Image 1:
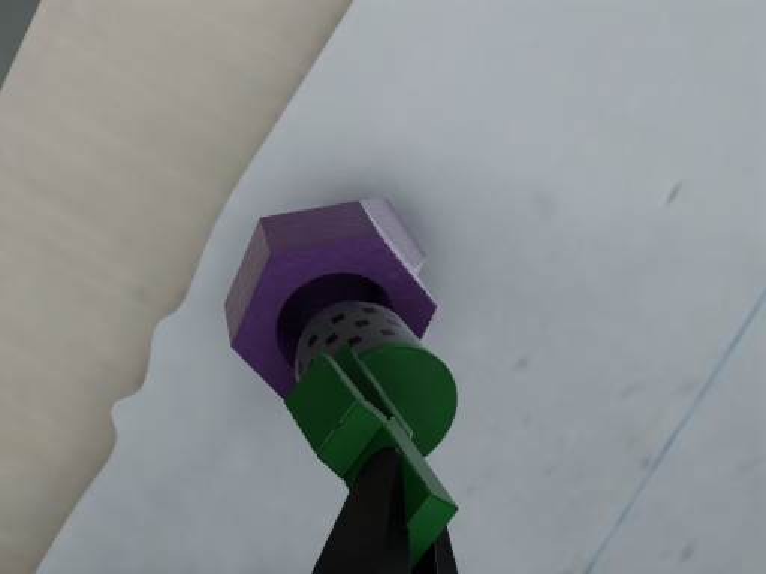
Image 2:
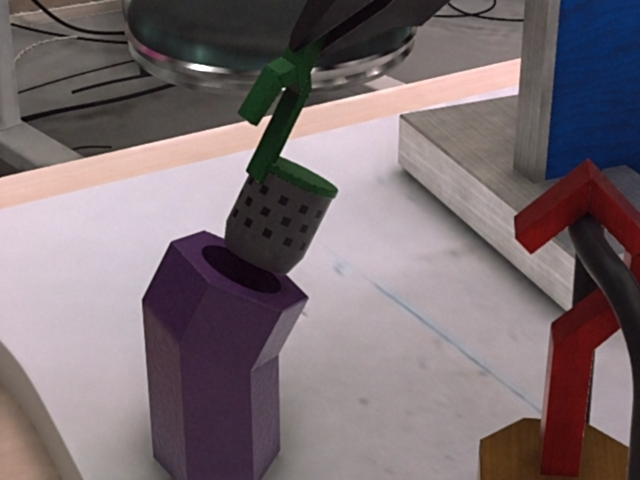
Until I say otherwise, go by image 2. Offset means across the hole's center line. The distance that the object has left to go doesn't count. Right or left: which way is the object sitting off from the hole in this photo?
right

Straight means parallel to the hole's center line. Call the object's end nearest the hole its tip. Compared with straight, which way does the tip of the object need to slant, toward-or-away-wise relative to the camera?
Away from the camera

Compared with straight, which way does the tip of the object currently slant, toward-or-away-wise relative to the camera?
Toward the camera

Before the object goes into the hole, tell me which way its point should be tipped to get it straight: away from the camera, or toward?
Away
